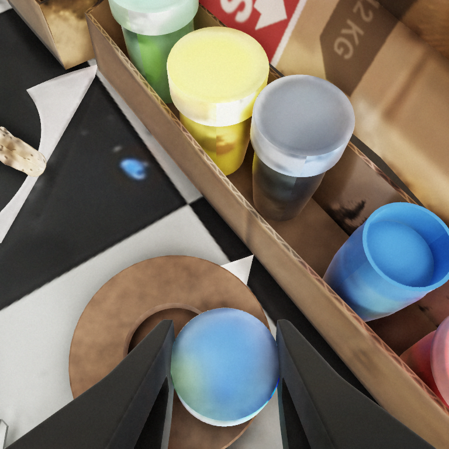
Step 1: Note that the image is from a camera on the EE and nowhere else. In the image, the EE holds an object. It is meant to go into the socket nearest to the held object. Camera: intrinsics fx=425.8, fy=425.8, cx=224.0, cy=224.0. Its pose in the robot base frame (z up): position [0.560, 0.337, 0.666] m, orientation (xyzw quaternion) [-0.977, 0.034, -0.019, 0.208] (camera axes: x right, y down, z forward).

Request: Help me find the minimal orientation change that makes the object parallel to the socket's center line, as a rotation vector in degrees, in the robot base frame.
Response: [6, -1, 0]
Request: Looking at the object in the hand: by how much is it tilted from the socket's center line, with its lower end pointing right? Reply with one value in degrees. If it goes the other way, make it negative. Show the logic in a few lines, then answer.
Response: Lower end at (224, 370)
10 mm back along its center line: (225, 362)
If it were straight, that would be at (225, 366)
The difference has a component of 0.2 px right
At about 3.86 px/mm, that's 0.2 / 3.86 = 0.1 mm
Its top leans asin(0.1 / 10) = 1° that way, so its lower end points left
Answer: -1
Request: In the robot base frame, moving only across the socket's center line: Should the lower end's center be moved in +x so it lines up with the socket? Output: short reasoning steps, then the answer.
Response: Move right ≈ -15.6 mm, along [1.00, -0.08, 0.00]
Move down in the image ≈ -6.3 mm, along [-0.08, -1.00, 0.00]
x: -15.6 × 1.0 + -6.3 × -0.08 = -15.1 mm
Answer: No
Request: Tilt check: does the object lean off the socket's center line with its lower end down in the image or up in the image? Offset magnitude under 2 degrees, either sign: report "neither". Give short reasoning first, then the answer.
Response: Lower end at (224, 370)
10 mm back along its center line: (225, 362)
If it were straight, that would be at (225, 366)
The difference has a component of 4.2 px up in the image
At about 4.05 px/mm, that's 4.2 / 4.05 = 1.0 mm
Its top leans asin(1.0 / 10) = 6° that way, so its lower end points down in the image
Answer: Down
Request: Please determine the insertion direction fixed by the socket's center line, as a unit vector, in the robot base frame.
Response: [0.00, 0.00, -1.00]
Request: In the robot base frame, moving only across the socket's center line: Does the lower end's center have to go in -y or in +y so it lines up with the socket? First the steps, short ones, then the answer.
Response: Move right ≈ -15.6 mm, along [1.00, -0.08, 0.00]
Move down in the image ≈ -6.3 mm, along [-0.08, -1.00, 0.00]
y: -15.6 × -0.08 + -6.3 × -1.0 = 7.5 mm
Answer: +y
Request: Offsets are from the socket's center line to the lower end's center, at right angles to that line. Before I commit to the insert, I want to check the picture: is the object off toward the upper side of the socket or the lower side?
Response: It's off toward the lower side in the picture.
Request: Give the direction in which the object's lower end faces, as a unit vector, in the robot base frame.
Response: [-0.01, -0.10, -0.99]
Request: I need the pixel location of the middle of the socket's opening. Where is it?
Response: (171, 350)
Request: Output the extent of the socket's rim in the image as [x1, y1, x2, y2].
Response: [123, 302, 220, 403]
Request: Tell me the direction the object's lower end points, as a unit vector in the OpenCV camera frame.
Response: [-0.03, 0.50, 0.87]
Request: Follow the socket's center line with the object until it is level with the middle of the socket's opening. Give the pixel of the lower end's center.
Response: (223, 372)
